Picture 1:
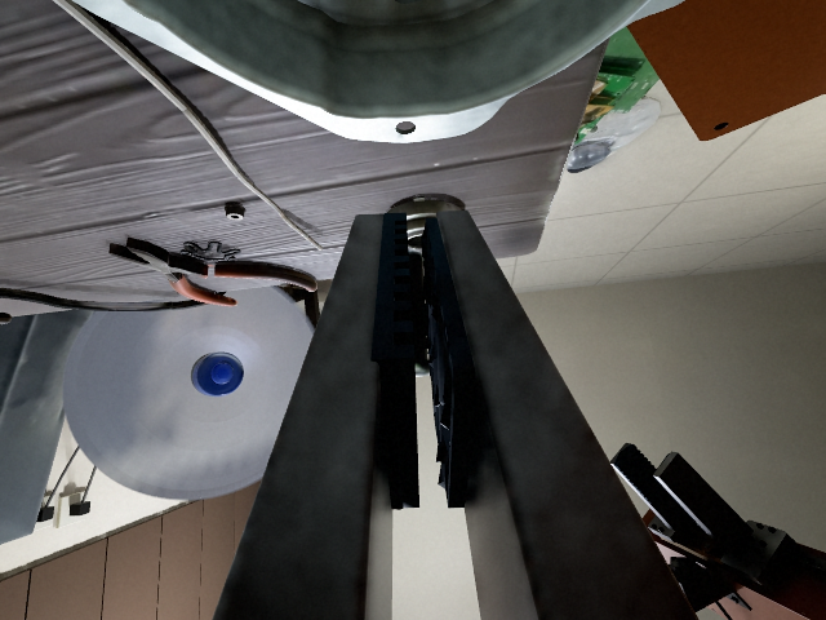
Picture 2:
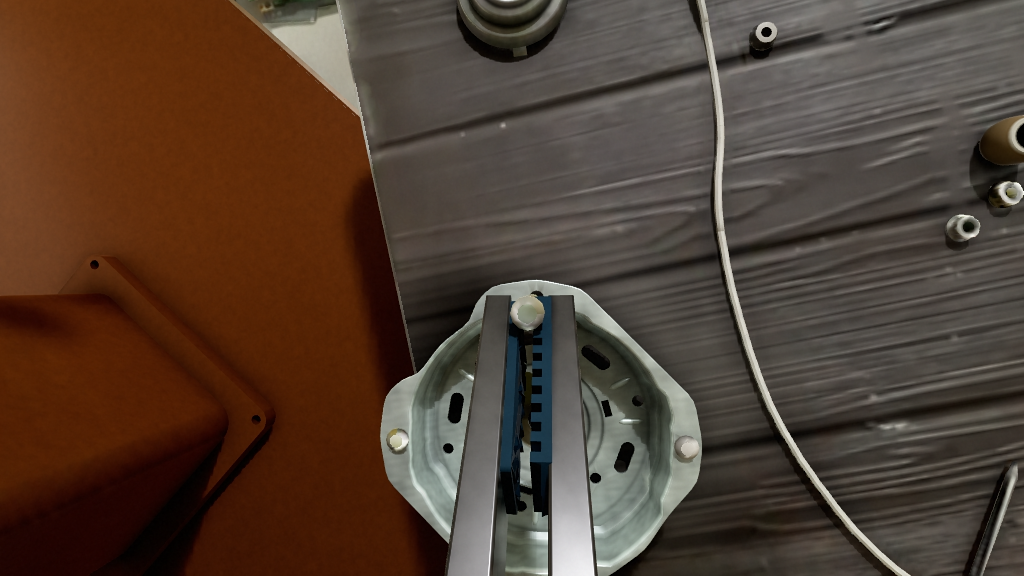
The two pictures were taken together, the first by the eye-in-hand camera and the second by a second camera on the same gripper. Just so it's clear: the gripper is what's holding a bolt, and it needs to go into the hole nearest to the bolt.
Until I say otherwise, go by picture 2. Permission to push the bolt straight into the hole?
Not yet. Swing the bolt's back end 3 degrees up in the image, pivoting on its leading end. Then slide it straight in.
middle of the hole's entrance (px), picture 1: [405, 127]
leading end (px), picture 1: [412, 252]
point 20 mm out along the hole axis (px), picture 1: [411, 209]
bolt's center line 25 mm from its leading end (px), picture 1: [417, 370]
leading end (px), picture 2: [532, 301]
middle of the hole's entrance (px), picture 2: [536, 297]
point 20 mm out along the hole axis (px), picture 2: [532, 300]
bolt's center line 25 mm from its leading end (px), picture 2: [527, 313]
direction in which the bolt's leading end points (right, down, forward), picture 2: [0.08, -0.07, 0.99]
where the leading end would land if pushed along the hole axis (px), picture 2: [537, 298]
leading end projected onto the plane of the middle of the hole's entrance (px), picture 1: [404, 127]
